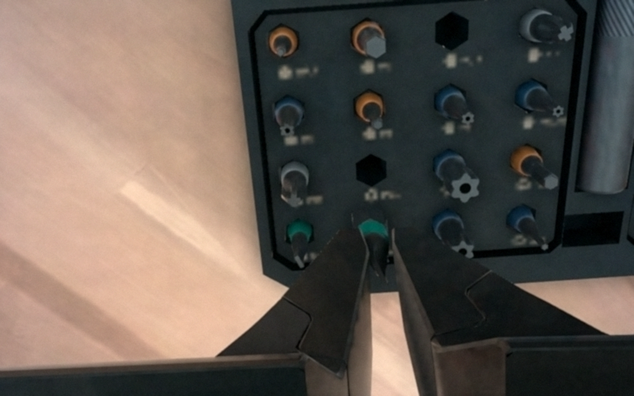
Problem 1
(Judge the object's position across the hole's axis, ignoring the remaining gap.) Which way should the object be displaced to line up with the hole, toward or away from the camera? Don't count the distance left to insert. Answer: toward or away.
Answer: toward
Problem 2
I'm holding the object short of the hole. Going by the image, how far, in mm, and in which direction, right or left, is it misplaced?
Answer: 3.9 mm, left
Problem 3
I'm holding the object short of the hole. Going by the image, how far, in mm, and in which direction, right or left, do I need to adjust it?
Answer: 3.9 mm, right
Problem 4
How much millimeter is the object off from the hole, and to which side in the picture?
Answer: 3.9 mm to the left
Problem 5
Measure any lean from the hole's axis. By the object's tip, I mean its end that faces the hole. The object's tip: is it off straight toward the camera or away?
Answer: Away, by 4°.
